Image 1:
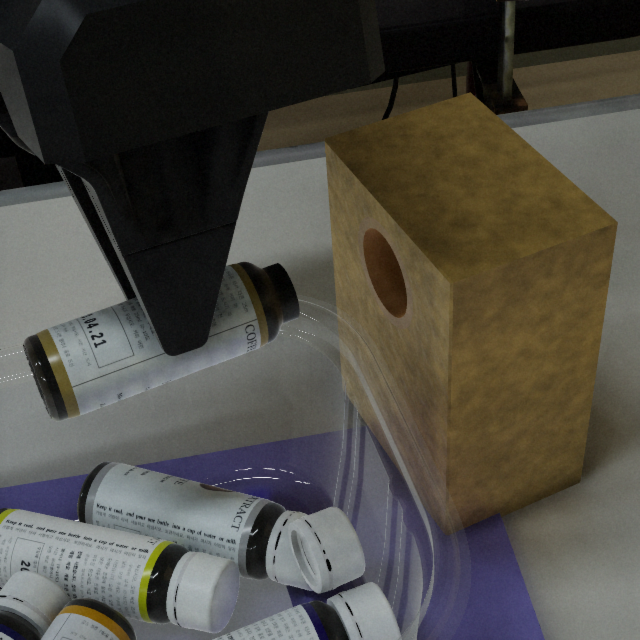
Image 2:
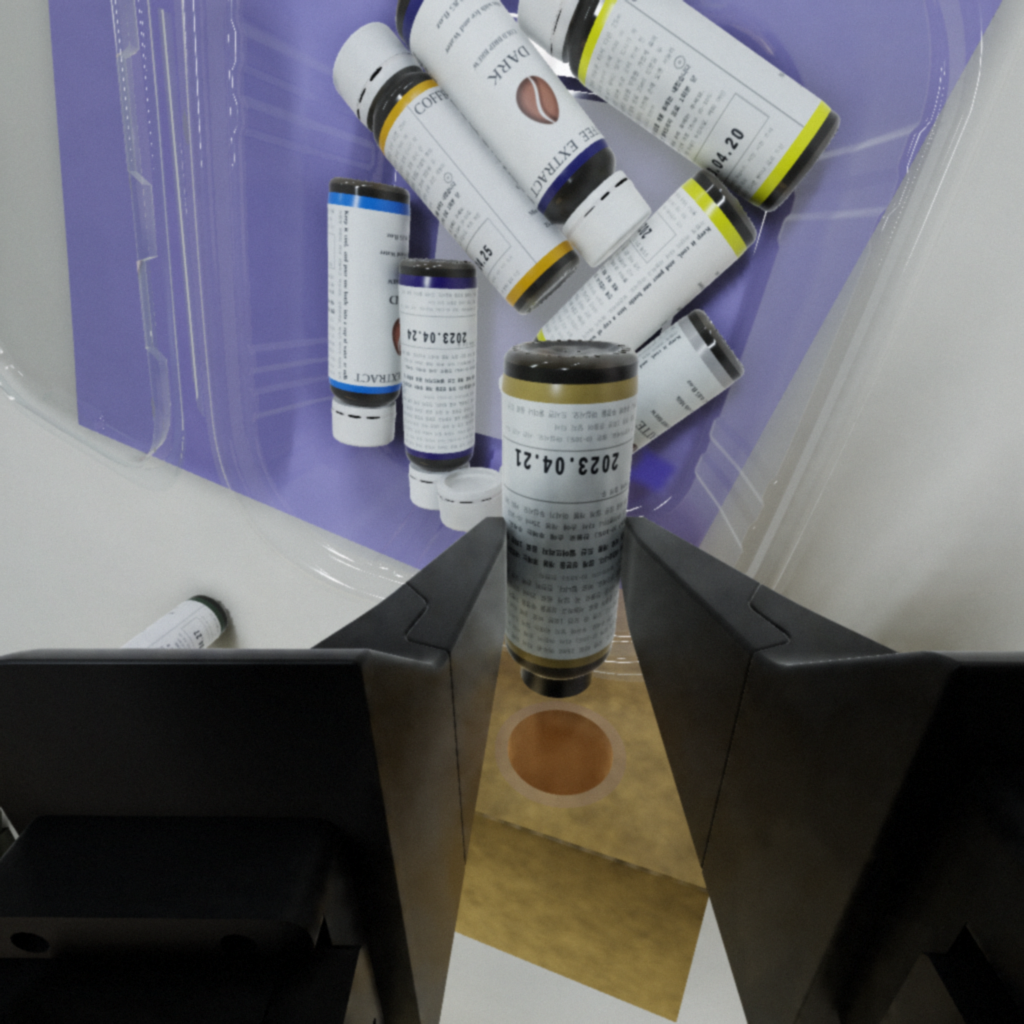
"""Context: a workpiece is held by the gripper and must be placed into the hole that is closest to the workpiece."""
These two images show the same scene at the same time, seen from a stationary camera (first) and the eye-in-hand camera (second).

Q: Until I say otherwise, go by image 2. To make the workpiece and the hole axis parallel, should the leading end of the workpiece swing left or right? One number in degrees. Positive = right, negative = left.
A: -1
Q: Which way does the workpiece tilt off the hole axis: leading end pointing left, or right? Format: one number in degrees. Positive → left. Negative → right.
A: -1
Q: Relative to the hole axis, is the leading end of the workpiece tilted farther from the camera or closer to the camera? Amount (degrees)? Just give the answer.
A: 0 degrees
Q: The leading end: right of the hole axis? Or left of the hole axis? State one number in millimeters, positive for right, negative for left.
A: -1.9
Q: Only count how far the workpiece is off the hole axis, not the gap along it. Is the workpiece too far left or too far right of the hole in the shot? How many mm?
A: Left, 1.9 mm
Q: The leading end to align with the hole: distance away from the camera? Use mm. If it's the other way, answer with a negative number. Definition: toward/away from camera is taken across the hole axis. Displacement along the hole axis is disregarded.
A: 6.3
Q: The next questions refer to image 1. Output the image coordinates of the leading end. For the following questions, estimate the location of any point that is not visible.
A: (287, 290)
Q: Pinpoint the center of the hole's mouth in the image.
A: (384, 273)
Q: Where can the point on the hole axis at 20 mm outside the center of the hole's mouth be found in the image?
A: (320, 296)
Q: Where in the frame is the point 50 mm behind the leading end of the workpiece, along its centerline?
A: (111, 354)
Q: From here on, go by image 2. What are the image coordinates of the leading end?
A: (556, 672)
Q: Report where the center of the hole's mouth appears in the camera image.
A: (559, 748)
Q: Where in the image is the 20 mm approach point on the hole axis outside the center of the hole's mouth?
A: (564, 687)
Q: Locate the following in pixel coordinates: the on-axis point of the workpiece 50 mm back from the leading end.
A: (566, 458)
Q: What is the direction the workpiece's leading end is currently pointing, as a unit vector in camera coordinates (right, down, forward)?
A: [0.00, 0.91, 0.42]
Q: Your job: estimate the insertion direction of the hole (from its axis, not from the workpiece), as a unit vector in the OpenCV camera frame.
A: [-0.01, 0.91, 0.42]
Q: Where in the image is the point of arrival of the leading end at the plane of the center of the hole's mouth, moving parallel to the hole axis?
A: (551, 768)
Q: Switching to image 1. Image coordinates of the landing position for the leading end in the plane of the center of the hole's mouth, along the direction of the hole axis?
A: (384, 256)
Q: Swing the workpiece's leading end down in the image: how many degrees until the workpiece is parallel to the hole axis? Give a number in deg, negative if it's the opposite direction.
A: 0
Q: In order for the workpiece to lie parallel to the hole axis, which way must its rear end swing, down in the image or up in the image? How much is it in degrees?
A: 0 degrees
